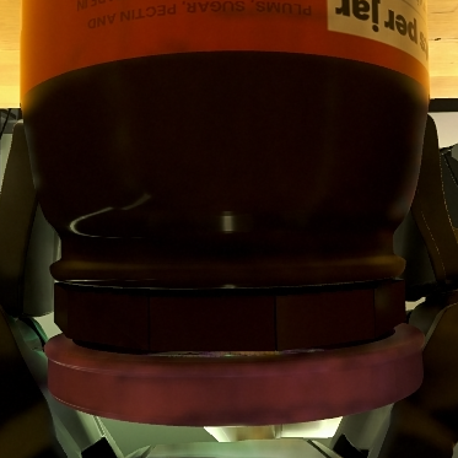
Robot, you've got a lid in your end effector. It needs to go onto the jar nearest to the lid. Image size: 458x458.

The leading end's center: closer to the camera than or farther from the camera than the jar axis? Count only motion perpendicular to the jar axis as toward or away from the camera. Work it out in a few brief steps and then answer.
Leading end at [232, 329], jar at [227, 313]
Gap along the axis ≈ 3.4 mm
Pushed straight on, it lands at [232, 310]
Its miss has a component of 3.0 px farther from the camera
Scale that way ≈ 0.84 px/mm
Offset = 3.0 / 0.84 = 3.6 mm
Answer: farther
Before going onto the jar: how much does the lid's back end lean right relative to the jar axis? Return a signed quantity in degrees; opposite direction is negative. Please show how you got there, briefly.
Leading end at [232, 329]
10 mm back along its center line: [234, 384]
If it were straight, that would be at [233, 383]
The difference has a component of 0.7 px right
At about 5.38 px/mm, that's 0.7 / 5.38 = 0.1 mm
Its back end leans asin(0.1 / 10) = 1° that way, so its leading end points left
Answer: 1
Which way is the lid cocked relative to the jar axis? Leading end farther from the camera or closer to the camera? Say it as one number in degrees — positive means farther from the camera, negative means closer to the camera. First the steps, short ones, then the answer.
Leading end at [232, 329]
10 mm back along its center line: [234, 384]
If it were straight, that would be at [233, 383]
The difference has a component of 1.1 px closer to the camera
At about 1.61 px/mm, that's 1.1 / 1.61 = 0.7 mm
Its back end leans asin(0.7 / 10) = 4° that way, so its leading end points farther from the camera
Answer: 4
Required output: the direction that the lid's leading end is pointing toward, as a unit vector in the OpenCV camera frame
[-0.03, -0.99, 0.14]
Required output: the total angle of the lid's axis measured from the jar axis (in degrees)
4°
